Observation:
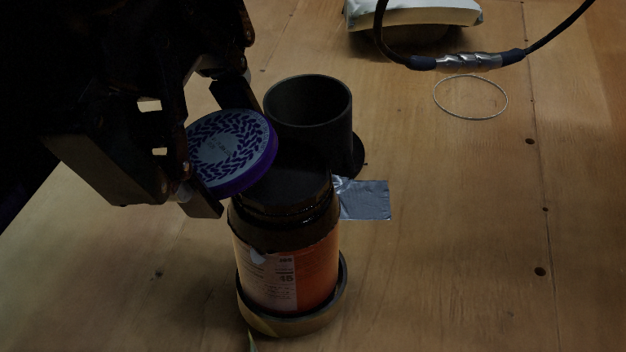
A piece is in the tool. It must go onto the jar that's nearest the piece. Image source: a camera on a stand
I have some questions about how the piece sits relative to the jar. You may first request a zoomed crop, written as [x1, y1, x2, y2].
[80, 10, 410, 340]
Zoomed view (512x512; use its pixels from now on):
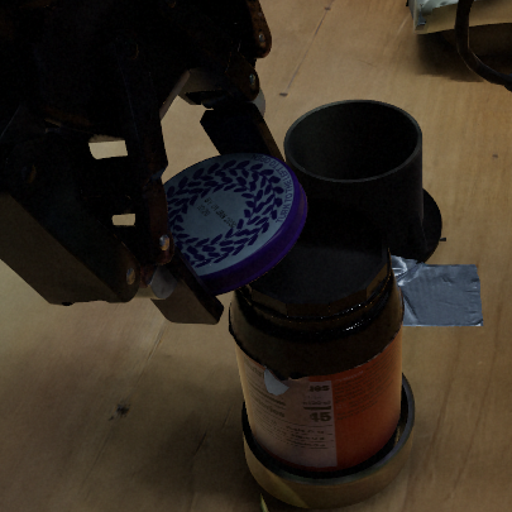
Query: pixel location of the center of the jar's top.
[311, 248]
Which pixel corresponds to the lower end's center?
[222, 228]
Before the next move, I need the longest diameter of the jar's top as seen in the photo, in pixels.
152 px
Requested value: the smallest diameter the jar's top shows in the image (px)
105 px
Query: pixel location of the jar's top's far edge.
[302, 198]
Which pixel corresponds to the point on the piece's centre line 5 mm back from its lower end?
[217, 219]
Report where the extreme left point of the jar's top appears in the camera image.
[234, 257]
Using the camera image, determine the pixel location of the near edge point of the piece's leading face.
[227, 293]
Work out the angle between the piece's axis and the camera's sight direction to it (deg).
51 degrees
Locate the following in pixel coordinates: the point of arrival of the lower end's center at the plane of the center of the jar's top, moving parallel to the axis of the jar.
[228, 259]
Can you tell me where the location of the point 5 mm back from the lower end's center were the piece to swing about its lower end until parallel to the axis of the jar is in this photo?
[220, 218]
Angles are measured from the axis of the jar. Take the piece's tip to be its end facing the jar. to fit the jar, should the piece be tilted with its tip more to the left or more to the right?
left
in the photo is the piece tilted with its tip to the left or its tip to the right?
right
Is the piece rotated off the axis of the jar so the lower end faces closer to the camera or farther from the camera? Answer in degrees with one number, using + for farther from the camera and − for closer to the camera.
0
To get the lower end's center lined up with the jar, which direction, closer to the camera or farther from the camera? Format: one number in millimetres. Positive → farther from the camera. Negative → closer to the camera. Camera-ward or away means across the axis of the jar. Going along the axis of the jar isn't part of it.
0
